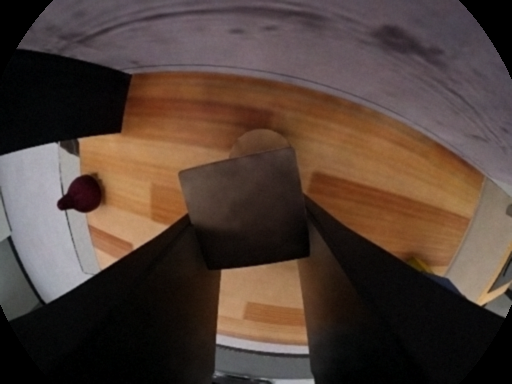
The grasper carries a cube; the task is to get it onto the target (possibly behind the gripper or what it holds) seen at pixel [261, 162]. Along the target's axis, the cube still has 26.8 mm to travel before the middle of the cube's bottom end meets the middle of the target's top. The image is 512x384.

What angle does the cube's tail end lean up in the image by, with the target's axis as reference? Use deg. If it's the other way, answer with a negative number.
5
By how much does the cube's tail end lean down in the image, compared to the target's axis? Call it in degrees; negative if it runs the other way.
-5
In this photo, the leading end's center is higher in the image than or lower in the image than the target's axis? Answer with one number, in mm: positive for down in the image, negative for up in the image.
7.9
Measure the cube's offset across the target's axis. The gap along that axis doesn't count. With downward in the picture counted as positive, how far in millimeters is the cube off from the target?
+7.9 mm
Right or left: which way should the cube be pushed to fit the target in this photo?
It should be pushed to the right.
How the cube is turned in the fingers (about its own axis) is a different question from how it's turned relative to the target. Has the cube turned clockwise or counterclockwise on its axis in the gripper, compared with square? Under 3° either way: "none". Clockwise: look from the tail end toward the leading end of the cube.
counterclockwise
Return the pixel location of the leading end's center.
[250, 202]
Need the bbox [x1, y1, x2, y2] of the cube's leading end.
[194, 146, 302, 249]
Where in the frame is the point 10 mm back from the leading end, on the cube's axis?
[246, 213]
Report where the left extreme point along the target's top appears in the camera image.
[228, 162]
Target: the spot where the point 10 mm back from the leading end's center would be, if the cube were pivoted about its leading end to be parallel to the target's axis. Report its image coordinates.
[246, 216]
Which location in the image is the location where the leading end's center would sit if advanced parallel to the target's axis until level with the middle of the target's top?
[256, 180]
